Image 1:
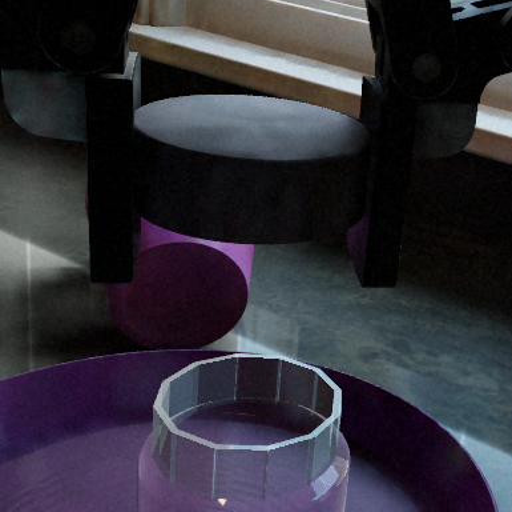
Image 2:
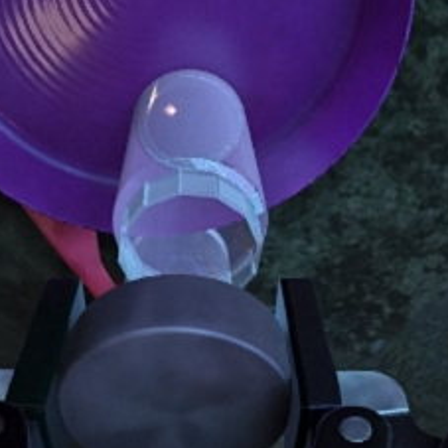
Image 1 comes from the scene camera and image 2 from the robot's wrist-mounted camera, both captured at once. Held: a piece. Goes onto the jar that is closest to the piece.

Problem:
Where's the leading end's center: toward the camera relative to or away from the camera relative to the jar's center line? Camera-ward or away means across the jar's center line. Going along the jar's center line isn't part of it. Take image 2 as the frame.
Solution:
toward
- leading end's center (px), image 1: (251, 200)
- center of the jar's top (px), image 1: (251, 397)
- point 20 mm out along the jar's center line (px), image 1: (257, 309)
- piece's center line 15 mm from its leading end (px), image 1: (255, 123)
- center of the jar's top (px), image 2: (190, 253)
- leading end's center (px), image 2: (177, 358)
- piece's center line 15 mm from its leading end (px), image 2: (173, 415)
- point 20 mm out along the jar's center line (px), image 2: (189, 302)
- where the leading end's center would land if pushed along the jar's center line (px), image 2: (181, 244)
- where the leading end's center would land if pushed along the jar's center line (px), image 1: (239, 391)
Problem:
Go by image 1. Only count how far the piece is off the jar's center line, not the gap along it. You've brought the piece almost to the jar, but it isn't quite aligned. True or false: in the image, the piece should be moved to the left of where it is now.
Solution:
False
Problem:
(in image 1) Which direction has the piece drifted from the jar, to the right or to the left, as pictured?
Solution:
It has drifted to the left.
